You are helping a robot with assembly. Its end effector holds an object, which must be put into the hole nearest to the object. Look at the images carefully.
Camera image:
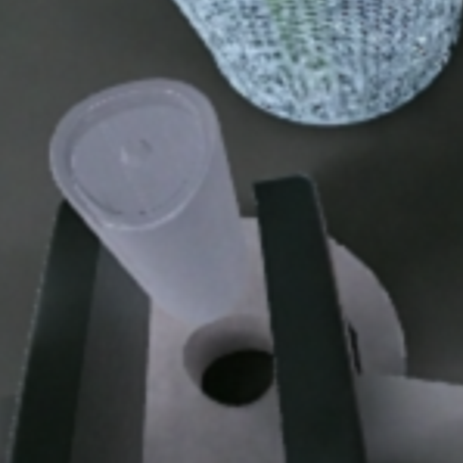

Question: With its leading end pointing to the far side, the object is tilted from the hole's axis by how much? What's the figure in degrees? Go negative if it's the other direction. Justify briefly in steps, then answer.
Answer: If it were straight, the object would be seen about 28° from end-on
It's seen about 21° from end-on
Its tail end leans 28 - 21 = 7° to the near side, so its leading end points to the far side
Answer: 7

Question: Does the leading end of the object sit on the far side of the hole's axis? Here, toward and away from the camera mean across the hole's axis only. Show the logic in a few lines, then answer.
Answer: Leading end at (196, 270), hole at (233, 357)
Gap along the axis ≈ 27.4 mm
Pushed straight in, it lands at (221, 336)
Its miss has a component of 24.5 px to the far side
Scale that way ≈ 5.12 px/mm
Offset = 24.5 / 5.12 = 4.8 mm
Answer: Yes

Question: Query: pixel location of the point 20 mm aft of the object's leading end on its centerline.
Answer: (165, 212)

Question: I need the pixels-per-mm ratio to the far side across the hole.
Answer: 5.2

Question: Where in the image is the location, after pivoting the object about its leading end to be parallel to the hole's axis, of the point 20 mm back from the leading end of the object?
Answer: (166, 189)
